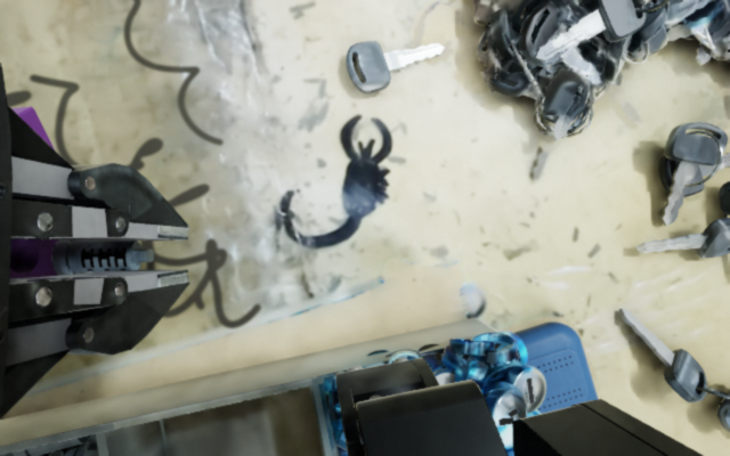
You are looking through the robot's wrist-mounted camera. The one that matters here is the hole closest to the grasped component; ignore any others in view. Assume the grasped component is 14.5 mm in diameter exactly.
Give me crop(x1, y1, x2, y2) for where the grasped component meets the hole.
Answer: crop(0, 170, 270, 440)
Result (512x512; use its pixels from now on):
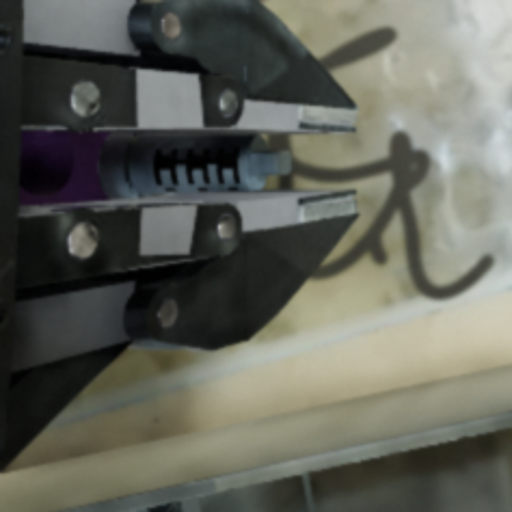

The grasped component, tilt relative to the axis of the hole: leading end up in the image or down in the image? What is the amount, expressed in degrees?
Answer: up, 7°

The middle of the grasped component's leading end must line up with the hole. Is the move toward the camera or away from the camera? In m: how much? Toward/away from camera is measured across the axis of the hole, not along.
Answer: toward, 0.0036 m

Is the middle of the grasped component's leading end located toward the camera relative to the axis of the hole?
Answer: no

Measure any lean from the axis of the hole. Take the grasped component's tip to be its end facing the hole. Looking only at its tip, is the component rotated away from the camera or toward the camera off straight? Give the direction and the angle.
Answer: Toward the camera, 5°

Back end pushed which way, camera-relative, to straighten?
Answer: Toward the camera.

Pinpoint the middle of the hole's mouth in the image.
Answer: (41, 151)

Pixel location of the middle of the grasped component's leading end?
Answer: (118, 164)

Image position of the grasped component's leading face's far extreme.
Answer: (137, 161)

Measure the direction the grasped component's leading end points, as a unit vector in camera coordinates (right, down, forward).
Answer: [-0.99, 0.00, -0.17]

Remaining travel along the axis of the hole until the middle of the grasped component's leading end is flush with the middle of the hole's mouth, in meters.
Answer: 0.0113 m

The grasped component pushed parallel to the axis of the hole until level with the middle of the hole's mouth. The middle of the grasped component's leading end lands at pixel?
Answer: (58, 172)
